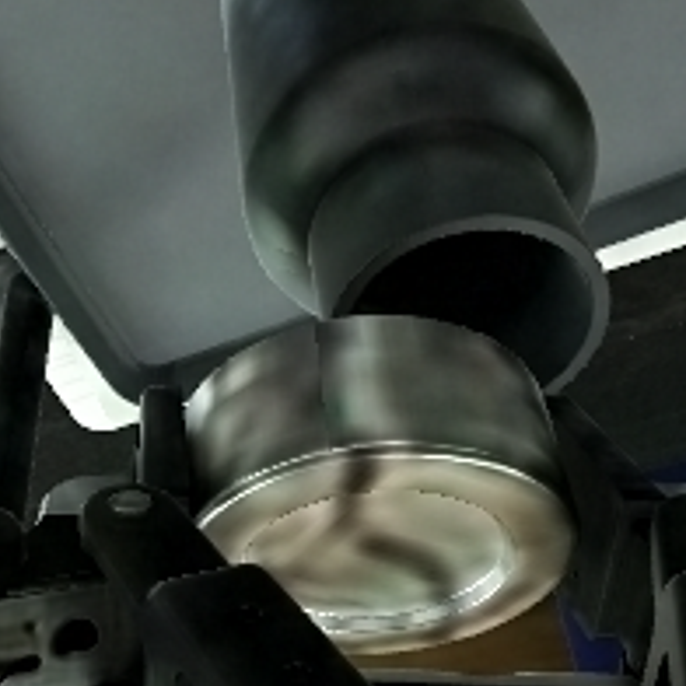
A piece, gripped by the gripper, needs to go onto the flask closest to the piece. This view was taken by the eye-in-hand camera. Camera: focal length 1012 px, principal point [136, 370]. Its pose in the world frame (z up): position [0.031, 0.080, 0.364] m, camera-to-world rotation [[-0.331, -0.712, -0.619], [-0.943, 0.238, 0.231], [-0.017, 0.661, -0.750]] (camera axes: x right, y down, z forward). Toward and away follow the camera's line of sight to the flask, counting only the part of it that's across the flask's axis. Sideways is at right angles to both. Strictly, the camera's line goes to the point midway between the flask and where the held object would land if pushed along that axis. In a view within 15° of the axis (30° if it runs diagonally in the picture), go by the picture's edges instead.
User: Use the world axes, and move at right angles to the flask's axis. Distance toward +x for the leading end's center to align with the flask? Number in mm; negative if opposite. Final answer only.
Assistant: -5.7
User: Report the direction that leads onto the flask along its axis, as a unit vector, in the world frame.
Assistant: [0.00, 0.00, -1.00]
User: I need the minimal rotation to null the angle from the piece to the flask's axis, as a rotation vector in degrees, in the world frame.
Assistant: [3, 6, 0]
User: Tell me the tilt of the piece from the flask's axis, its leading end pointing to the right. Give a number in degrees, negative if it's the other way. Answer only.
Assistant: 3
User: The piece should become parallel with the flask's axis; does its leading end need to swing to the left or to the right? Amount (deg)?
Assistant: 3° left
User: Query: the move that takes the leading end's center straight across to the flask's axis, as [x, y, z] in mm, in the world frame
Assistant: [-5.7, -21.6, 0.0]
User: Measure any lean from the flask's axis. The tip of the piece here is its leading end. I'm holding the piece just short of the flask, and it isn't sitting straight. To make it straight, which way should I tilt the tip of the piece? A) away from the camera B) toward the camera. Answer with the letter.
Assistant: A
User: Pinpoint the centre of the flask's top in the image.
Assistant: [465, 332]
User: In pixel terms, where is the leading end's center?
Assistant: [355, 437]
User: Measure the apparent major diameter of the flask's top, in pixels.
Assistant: 293
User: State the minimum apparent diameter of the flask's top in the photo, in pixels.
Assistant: 207
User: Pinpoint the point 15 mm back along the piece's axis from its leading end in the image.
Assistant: [367, 518]
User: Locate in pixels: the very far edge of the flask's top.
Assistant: [486, 426]
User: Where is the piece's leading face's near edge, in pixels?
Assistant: [311, 320]
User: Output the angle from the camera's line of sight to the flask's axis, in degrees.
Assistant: 42
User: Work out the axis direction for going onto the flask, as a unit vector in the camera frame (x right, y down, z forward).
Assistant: [0.02, -0.66, 0.75]
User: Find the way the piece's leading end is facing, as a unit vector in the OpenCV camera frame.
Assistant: [0.03, -0.75, 0.66]
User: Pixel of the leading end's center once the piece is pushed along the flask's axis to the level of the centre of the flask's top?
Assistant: [335, 339]
